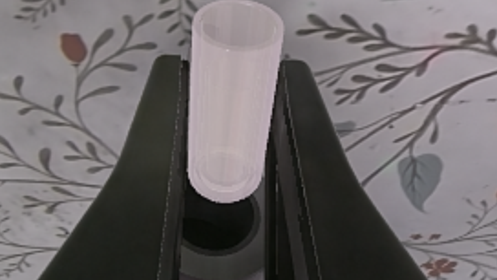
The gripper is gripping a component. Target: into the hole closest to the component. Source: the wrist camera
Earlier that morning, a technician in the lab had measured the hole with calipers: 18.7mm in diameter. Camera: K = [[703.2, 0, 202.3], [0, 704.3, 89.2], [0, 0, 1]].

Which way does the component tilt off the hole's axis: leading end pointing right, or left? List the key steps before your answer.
Leading end at (224, 174)
30 mm back along its center line: (235, 54)
If it were straight, that would be at (261, 69)
The difference has a component of 29.9 px left
At about 5.9 px/mm, that's 29.9 / 5.9 = 5.1 mm
Its tail end leans asin(5.1 / 30) = 10° that way, so its leading end points right
Final answer: Right
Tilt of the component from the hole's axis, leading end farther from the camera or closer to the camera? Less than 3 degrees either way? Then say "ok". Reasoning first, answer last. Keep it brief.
If it were straight, the component would be seen about 39° from end-on
It's seen about 43° from end-on
Its tail end leans 43 - 39 = 4° farther from the camera, so its leading end points closer to the camera
Final answer: Closer
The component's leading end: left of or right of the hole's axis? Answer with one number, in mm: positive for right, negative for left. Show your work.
Leading end at (224, 174), hole at (211, 210)
Gap along the axis ≈ 12.5 mm
Pushed straight in, it lands at (211, 210)
Its miss has a component of 0.4 px right
Scale that way ≈ 4.75 px/mm
Offset = 0.4 / 4.75 = 0.1 mm
Final answer: 0.1
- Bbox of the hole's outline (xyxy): [167, 174, 254, 250]
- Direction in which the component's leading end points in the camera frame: [-0.04, 0.76, 0.65]
